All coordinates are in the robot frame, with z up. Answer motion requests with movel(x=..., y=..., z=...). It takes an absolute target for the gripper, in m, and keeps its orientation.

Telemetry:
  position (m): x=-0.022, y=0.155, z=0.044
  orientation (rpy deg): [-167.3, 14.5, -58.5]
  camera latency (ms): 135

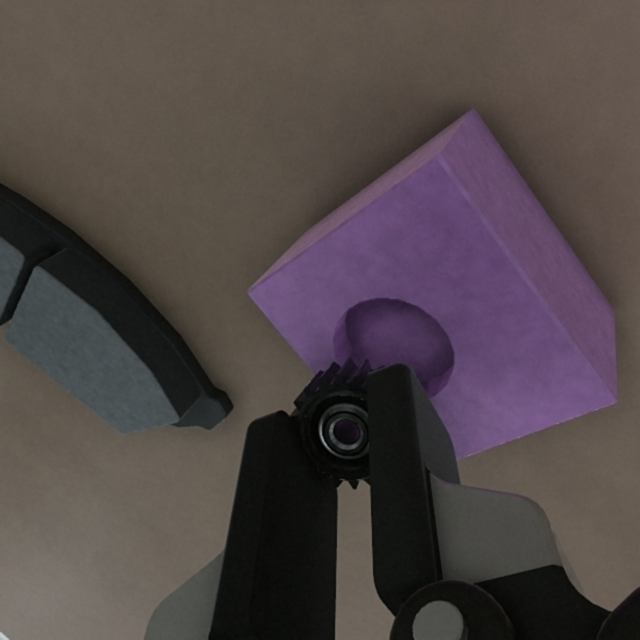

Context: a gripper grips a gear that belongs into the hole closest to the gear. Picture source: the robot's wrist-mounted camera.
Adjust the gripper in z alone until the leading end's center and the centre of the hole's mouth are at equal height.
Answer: movel(x=-0.022, y=0.155, z=0.039)

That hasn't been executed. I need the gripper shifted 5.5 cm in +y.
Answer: movel(x=-0.022, y=0.210, z=0.044)
